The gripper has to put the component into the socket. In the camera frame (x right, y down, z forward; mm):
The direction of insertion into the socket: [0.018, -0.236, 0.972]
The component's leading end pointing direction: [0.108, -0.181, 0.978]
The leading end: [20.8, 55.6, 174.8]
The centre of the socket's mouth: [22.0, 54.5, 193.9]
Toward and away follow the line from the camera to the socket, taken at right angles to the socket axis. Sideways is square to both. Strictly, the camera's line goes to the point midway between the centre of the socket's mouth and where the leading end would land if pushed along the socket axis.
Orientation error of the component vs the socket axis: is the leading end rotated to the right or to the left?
Right
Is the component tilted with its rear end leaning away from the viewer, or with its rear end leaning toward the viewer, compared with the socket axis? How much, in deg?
Toward, 4°
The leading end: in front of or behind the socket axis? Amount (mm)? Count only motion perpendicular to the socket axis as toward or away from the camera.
In front, 3.5 mm
